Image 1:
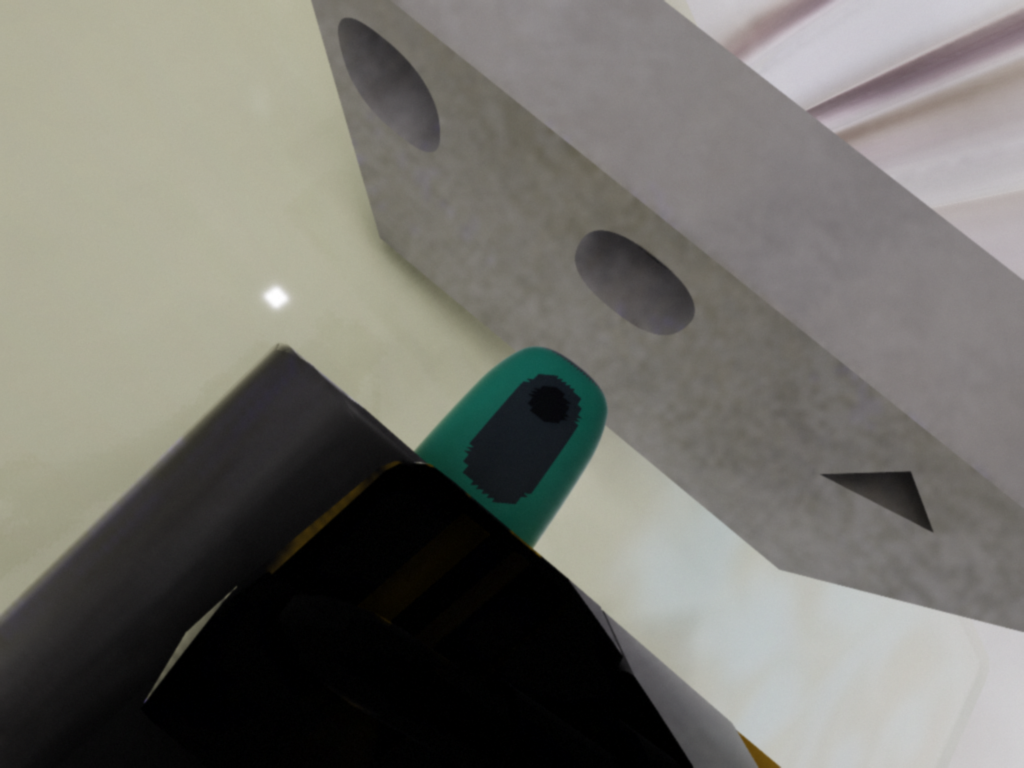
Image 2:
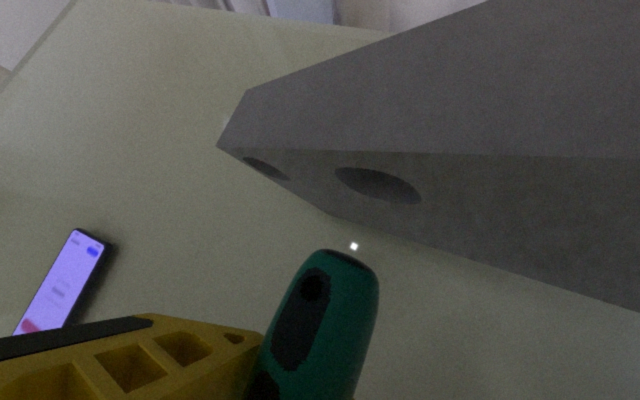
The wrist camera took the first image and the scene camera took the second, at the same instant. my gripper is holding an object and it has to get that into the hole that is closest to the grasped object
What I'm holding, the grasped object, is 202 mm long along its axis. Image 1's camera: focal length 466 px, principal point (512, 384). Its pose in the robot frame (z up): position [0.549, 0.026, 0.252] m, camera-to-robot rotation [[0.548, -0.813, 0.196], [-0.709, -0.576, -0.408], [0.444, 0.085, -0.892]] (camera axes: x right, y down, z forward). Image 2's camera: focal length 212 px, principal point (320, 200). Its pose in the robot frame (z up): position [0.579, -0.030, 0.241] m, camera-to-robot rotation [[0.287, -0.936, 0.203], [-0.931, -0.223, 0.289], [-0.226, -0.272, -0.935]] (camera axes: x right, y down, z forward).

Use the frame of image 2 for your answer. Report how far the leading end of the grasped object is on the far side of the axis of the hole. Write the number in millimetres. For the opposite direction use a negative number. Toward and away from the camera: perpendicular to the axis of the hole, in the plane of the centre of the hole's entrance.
-3
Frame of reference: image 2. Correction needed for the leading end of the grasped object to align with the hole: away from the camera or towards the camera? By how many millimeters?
3 mm away
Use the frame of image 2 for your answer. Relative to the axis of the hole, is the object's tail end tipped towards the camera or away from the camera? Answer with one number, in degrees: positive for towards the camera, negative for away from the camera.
+1.9
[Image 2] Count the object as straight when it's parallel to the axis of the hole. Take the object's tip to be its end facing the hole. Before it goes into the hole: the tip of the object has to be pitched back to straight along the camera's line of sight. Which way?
Toward the lens
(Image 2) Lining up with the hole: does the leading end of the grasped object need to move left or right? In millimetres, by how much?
0 mm
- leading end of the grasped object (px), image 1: (572, 370)
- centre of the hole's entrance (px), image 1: (630, 286)
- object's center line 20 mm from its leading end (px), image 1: (516, 442)
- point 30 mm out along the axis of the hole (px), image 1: (553, 380)
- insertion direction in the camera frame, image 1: [0.63, -0.74, 0.24]
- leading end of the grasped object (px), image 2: (349, 254)
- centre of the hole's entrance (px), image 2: (375, 186)
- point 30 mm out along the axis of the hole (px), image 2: (344, 265)
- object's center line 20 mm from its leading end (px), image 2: (325, 315)
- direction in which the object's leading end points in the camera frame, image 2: [0.40, -0.90, 0.20]
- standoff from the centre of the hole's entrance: 26 mm
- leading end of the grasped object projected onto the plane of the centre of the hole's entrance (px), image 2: (377, 184)
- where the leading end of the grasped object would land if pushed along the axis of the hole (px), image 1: (640, 287)
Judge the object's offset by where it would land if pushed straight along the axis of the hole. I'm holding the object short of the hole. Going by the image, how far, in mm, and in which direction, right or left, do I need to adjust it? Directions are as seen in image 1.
2 mm, left
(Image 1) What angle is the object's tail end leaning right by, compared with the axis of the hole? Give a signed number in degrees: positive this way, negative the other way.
+1.2
